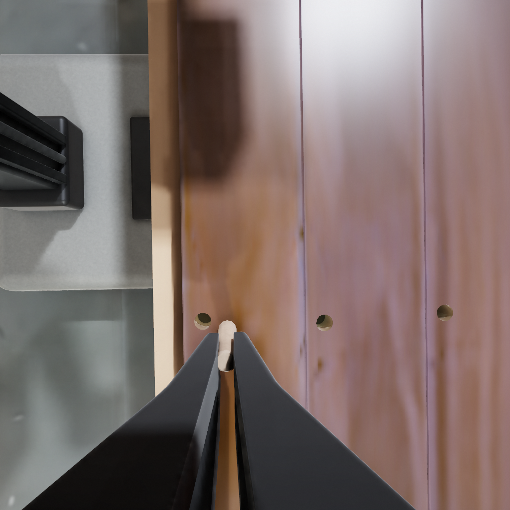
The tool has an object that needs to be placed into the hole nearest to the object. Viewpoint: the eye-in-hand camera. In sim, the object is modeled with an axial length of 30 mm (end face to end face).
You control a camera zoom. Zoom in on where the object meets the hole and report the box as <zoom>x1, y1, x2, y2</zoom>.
<zoom>190, 290, 290, 390</zoom>
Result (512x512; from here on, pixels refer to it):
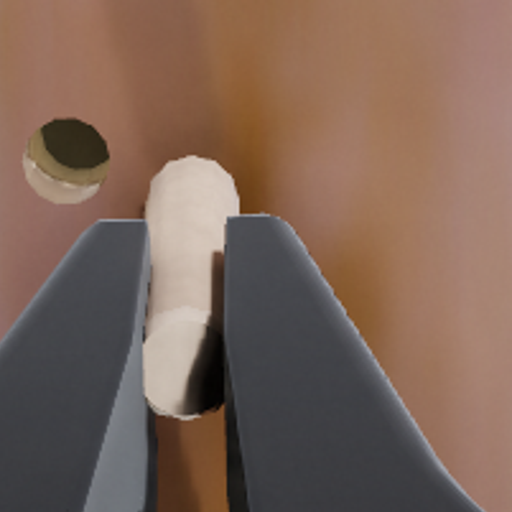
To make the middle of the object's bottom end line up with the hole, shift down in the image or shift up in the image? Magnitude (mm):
Up, 2 mm
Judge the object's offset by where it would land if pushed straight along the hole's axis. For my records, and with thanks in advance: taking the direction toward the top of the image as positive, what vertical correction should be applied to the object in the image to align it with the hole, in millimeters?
+2 mm
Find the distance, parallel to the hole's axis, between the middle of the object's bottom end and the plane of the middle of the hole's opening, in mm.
Can't tell exactly when looking along the axis: roughly 0 to 13 mm. A look from the side would settle it.
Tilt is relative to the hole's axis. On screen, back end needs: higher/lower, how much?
Higher, 4.9°
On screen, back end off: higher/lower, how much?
Lower, 4.9°
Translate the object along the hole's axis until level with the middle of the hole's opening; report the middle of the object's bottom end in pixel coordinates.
(193,189)
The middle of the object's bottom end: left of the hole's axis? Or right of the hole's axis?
Right
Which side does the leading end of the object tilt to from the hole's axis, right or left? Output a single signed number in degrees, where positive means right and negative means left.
-0.7
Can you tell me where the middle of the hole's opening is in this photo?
(66,161)
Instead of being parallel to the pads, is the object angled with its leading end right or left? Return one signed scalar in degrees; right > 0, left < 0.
-0.5
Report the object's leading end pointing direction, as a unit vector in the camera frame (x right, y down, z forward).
[-0.05, -0.10, 0.99]
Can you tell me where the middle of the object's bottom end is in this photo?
(192,197)
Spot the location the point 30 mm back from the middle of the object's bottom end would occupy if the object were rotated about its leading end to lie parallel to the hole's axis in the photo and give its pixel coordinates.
(177,315)
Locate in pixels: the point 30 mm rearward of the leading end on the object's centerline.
(185,368)
